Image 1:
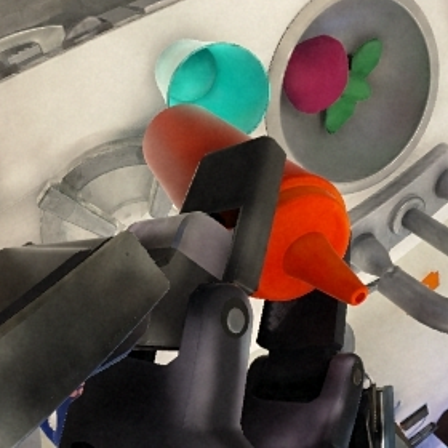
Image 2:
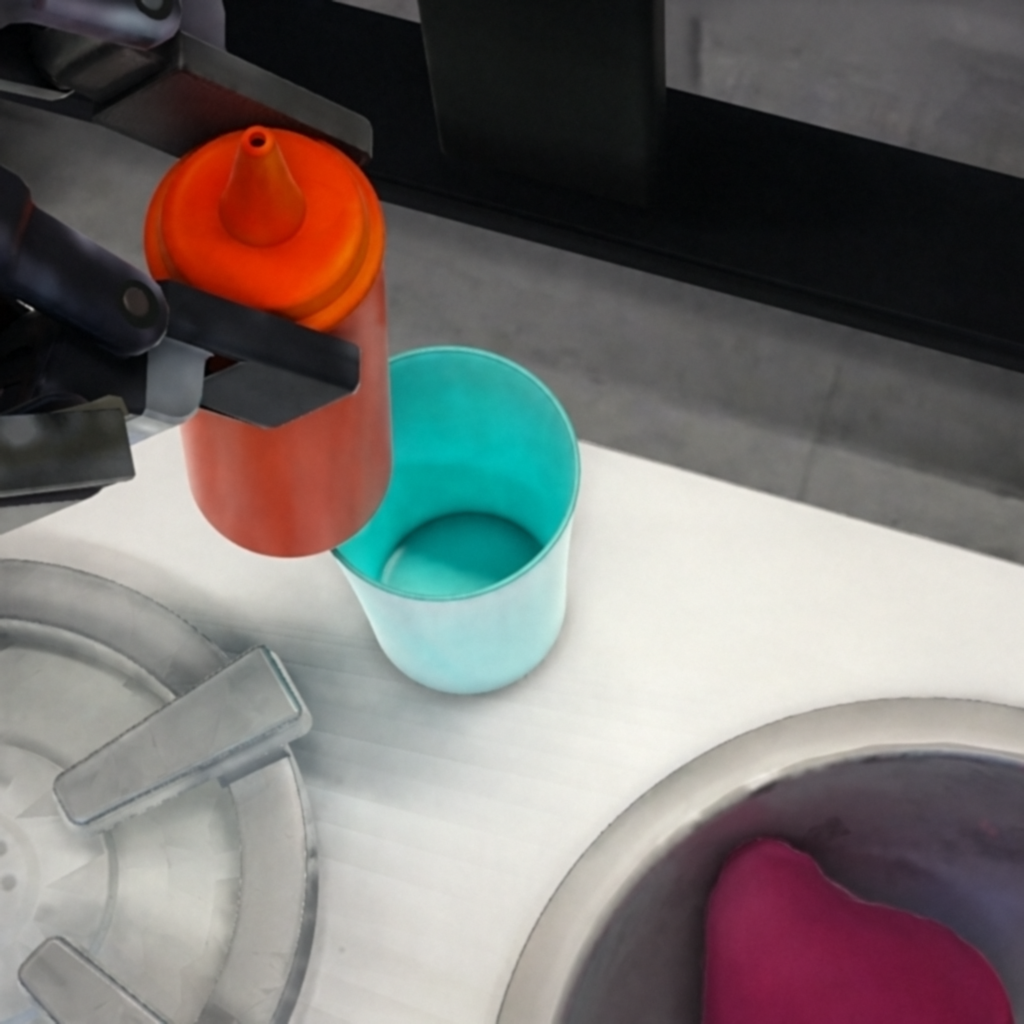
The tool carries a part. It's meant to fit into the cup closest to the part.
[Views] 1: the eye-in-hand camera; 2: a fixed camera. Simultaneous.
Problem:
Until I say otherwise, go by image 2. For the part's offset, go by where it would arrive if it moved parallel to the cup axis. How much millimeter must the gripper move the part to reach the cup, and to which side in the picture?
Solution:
25.3 mm to the right

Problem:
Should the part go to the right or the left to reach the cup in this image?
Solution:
The right

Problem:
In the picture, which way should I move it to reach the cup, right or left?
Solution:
right

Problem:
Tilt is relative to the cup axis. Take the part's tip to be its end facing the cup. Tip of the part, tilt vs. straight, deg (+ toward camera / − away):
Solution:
-2°

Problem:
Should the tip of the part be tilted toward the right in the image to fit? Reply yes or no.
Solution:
yes
